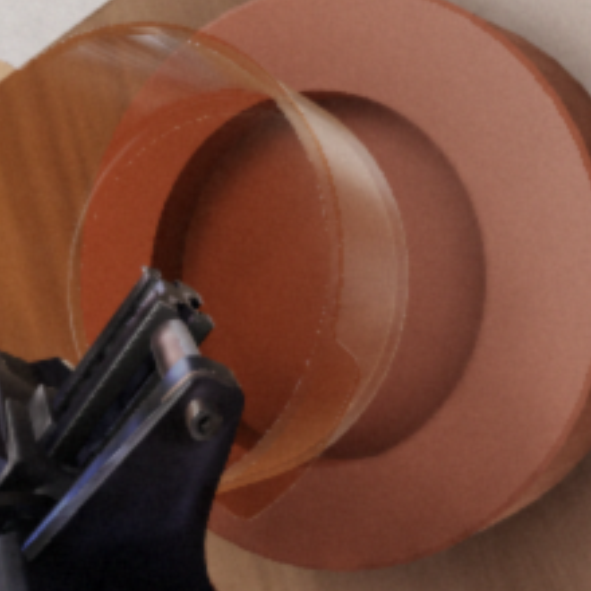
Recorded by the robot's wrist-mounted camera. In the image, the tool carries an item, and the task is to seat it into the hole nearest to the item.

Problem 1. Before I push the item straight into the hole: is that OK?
Not yet. Tilt the item's back end 4° down in the image and 5° away from the camera, pivoting on its leading end. Then slide it straight in.
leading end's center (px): x=219, y=285
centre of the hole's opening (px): x=300, y=281
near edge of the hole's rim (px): x=486, y=275
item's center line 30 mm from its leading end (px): x=138, y=274
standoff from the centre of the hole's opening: 32.0 mm
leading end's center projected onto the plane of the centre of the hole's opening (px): x=298, y=282
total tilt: 7°
